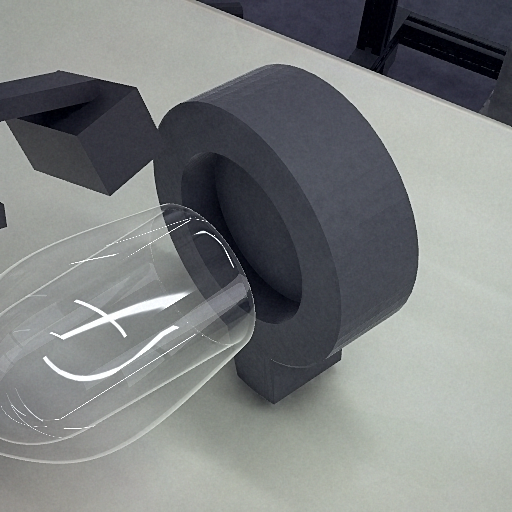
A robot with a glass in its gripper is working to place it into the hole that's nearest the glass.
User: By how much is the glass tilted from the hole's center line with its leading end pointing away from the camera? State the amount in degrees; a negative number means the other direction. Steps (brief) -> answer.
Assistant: If it were straight, the glass would be seen about 65° from end-on
It's seen about 60° from end-on
Its tail end leans 65 - 60 = 5° towards the camera, so its leading end points away from the camera
=> 5

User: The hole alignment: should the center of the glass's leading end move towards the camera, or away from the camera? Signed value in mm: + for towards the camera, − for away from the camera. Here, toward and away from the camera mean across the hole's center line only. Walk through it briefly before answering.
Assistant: Leading end at [200, 277], hole at [238, 239]
Gap along the axis ≈ 18.5 mm
Pushed straight in, it lands at [240, 254]
Its miss has a component of 5.0 px away from the camera
Scale that way ≈ 1.32 px/mm
Offset = 5.0 / 1.32 = 3.8 mm
=> 3.8

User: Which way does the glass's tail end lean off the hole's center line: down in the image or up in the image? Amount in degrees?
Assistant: 1° down

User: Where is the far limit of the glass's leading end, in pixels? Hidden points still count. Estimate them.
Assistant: [166, 295]

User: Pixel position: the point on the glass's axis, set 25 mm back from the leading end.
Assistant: [144, 310]

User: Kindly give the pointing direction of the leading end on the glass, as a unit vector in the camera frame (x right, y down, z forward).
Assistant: [0.72, -0.44, 0.54]

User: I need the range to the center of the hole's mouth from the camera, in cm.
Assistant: 37.2 cm

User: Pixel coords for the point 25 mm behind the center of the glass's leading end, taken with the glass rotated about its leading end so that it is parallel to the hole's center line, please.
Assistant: [141, 310]

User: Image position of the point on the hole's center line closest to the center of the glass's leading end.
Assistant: [197, 262]

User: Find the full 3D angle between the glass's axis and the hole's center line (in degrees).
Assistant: 5
